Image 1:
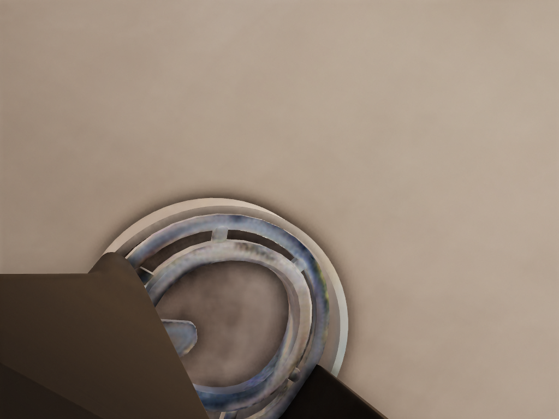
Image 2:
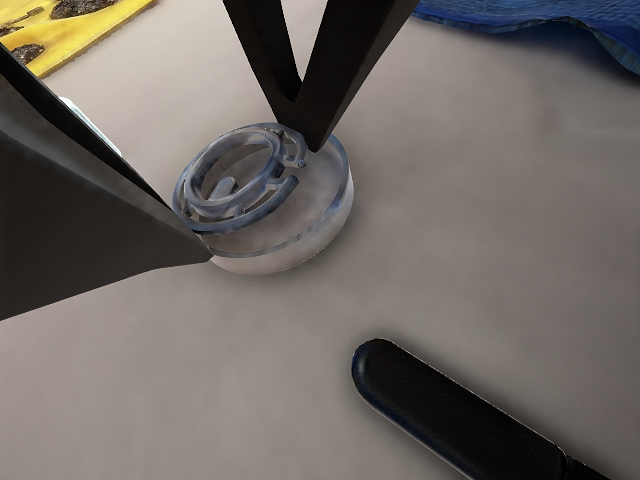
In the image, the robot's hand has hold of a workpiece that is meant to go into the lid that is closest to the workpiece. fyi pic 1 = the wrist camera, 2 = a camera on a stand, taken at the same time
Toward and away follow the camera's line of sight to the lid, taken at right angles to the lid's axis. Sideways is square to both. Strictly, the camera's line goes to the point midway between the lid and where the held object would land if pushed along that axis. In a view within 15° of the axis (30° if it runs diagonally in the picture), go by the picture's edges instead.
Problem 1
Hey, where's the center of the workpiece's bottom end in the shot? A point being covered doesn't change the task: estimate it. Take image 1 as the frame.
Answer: (217,330)

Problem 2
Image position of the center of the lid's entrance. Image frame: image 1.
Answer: (218,341)

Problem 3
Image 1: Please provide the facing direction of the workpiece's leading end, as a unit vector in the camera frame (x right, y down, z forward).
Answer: [-0.33, -0.10, 0.94]

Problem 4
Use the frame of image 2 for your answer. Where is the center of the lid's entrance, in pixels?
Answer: (261,181)

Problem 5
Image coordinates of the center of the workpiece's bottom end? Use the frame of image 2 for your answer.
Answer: (242,175)

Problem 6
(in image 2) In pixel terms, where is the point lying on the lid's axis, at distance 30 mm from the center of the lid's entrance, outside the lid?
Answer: (205,81)

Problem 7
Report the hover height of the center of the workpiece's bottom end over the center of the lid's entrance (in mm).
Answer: 4 mm

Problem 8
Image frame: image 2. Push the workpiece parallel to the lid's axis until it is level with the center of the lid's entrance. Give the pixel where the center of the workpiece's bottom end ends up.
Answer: (248,184)

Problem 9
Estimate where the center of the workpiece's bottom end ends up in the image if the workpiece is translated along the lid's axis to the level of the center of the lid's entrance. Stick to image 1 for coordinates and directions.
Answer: (213,322)

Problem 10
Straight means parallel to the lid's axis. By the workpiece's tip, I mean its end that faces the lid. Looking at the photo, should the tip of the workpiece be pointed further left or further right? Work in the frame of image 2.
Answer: It should be pointed further left.

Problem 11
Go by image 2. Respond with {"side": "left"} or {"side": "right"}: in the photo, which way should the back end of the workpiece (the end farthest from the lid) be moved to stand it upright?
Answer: {"side": "right"}

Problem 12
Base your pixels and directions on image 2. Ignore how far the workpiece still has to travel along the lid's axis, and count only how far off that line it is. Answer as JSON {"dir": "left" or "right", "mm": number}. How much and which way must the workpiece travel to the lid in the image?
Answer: {"dir": "right", "mm": 3}

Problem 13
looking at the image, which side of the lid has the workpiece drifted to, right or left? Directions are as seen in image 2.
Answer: left

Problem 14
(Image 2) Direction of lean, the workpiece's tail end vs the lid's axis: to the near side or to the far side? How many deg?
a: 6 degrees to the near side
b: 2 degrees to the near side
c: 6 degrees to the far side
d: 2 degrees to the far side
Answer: c
